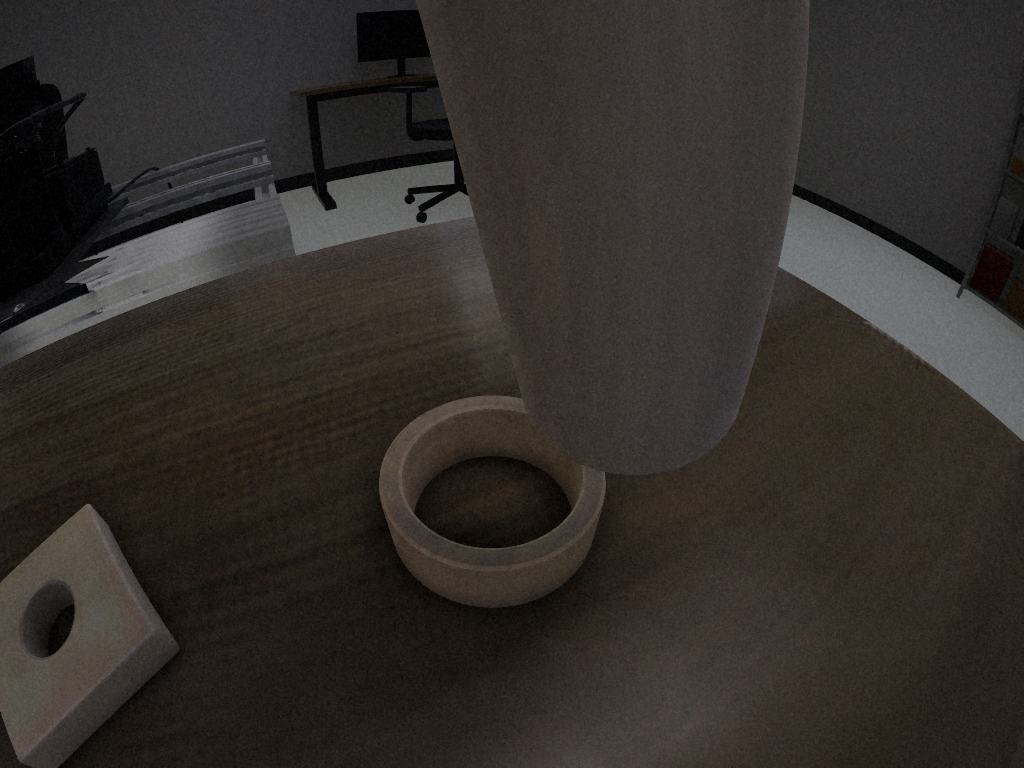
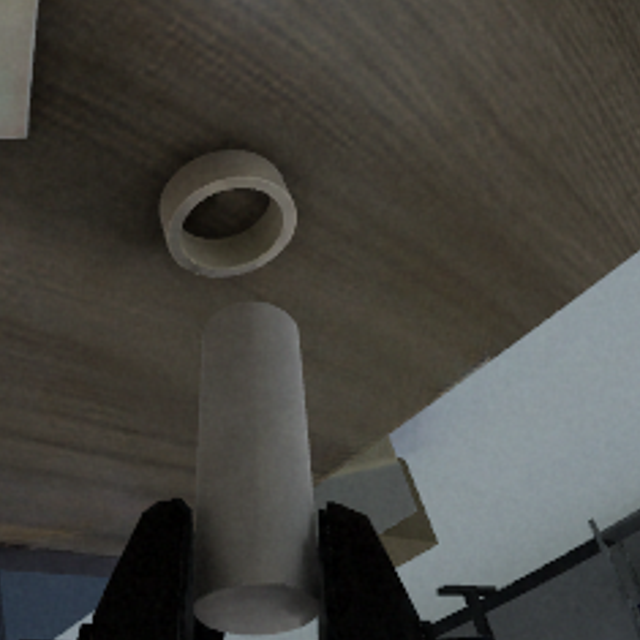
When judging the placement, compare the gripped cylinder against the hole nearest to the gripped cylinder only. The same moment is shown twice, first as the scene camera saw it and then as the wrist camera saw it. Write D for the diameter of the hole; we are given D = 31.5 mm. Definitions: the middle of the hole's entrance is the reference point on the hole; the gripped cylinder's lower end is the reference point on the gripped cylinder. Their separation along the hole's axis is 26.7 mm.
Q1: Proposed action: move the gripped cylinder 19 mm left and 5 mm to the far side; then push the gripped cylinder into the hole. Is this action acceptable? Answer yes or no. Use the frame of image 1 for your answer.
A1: No. Tilt the gripped cylinder's back end 10° right and 12° to the far side, pivoting on its leading end. Then make that move, and guide it straight in.

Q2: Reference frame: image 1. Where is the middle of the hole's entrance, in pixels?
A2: (492, 467)

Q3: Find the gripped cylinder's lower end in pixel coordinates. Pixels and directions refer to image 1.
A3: (632, 377)

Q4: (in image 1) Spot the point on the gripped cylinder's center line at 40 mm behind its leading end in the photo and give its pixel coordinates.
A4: (621, 49)

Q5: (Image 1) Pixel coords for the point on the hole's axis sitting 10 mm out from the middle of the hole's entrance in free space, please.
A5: (491, 427)

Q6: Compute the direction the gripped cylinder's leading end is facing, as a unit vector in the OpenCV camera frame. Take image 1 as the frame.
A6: [0.18, 0.64, 0.75]

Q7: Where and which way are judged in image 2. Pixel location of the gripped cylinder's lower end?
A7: (250, 337)

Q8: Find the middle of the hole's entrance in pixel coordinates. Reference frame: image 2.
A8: (233, 231)

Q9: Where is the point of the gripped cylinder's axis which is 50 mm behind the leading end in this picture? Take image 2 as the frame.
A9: (253, 470)

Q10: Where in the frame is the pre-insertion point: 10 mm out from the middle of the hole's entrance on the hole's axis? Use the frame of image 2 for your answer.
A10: (240, 252)

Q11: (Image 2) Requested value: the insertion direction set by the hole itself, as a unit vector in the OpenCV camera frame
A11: [-0.25, -0.83, 0.49]

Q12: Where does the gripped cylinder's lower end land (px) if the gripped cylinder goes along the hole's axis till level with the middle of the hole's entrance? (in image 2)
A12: (231, 277)

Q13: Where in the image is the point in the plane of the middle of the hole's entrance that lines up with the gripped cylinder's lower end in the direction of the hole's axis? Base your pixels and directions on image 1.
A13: (601, 500)
